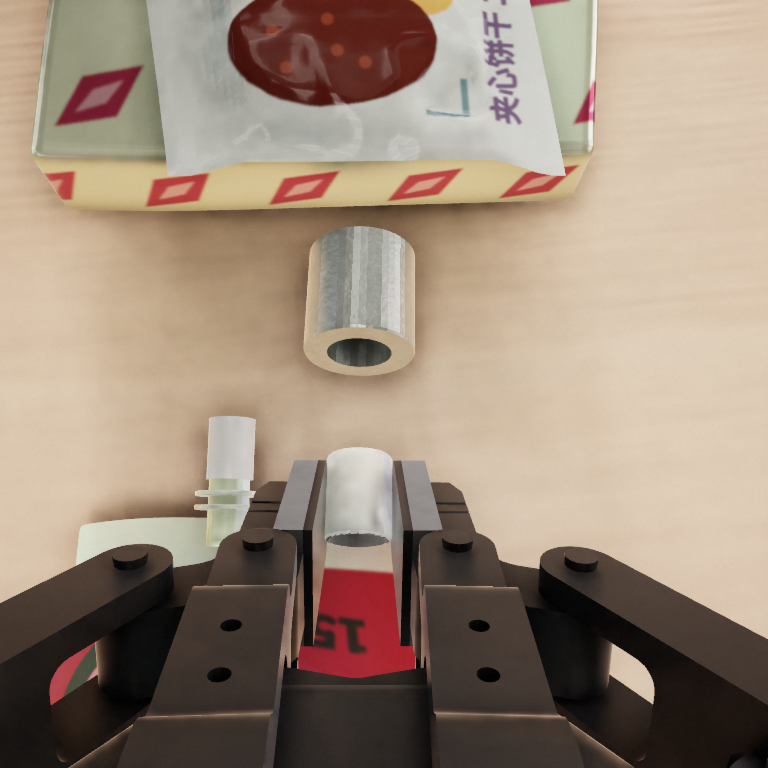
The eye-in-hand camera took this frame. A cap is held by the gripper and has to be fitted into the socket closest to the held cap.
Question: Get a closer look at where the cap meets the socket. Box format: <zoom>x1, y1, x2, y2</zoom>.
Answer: <zoom>200, 300, 520, 620</zoom>
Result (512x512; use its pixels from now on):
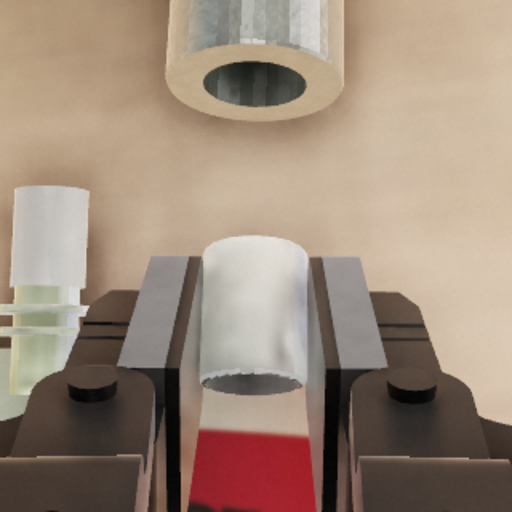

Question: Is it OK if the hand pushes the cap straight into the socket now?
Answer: Not yet. Shift the cap 1 mm left and 2 mm away from the camera. Then slide it straight in.

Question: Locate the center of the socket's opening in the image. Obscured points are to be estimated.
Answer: [254, 85]

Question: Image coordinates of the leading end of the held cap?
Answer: [255, 251]

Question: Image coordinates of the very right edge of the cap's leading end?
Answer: [307, 252]

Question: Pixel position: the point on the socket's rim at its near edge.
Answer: [255, 61]

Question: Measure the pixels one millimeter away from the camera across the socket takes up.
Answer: 2.9

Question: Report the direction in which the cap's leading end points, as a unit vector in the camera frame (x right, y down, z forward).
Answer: [0.01, -0.91, 0.42]

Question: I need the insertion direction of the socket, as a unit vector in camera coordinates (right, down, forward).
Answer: [0.02, -0.92, 0.40]

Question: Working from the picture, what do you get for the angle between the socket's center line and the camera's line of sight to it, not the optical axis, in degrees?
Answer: 64

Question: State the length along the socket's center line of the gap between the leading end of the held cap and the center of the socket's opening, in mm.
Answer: 27

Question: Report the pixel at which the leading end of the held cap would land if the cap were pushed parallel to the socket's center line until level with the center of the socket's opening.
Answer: [260, 79]

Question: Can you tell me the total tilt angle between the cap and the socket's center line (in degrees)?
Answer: 1
